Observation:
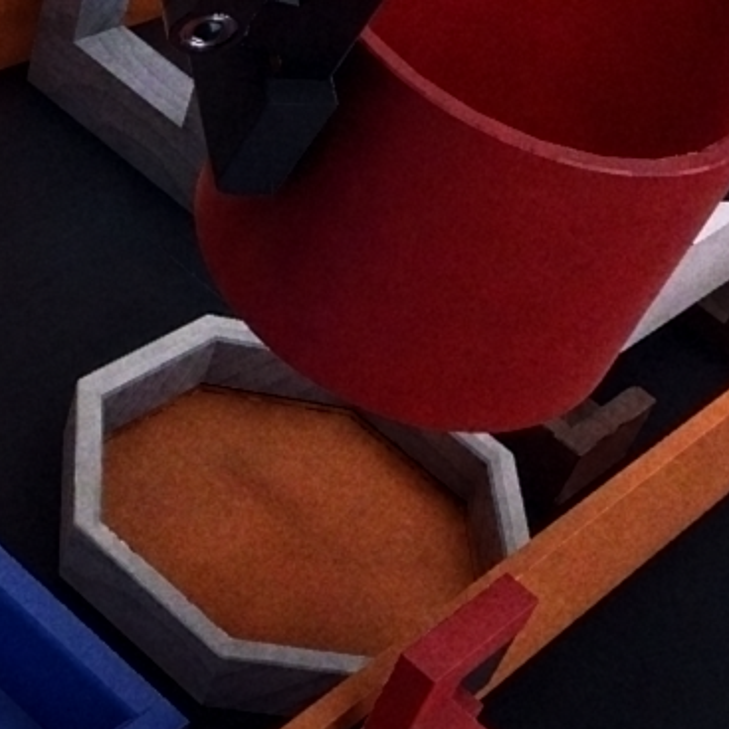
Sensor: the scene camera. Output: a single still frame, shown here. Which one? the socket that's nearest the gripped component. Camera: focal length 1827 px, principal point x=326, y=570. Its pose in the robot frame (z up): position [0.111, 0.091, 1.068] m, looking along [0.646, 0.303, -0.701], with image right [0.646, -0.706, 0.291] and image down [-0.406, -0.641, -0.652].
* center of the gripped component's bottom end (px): x=411, y=258
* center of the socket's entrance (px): x=310, y=484
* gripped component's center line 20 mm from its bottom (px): x=471, y=139
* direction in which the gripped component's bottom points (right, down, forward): [-0.32, 0.56, 0.76]
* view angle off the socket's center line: 47.8°
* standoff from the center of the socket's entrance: 41.7 mm
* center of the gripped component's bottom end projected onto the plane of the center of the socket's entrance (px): x=315, y=487
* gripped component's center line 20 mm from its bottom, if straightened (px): x=466, y=126

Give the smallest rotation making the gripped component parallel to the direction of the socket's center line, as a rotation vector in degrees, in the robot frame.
[-5, 3, 0]

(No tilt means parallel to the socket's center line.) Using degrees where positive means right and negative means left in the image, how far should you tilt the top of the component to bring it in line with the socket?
-3.2°

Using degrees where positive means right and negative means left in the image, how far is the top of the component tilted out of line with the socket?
3.2°

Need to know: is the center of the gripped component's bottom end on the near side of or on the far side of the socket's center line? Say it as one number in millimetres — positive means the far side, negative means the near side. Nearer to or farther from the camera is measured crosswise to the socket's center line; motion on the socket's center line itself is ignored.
0.0

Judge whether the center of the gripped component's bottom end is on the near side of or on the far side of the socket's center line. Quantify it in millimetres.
0.0 mm

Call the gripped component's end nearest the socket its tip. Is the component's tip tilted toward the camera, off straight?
No.

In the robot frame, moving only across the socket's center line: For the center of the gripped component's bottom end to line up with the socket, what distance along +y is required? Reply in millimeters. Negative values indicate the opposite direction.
0.8

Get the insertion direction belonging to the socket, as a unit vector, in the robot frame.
[0.00, 0.00, -1.00]
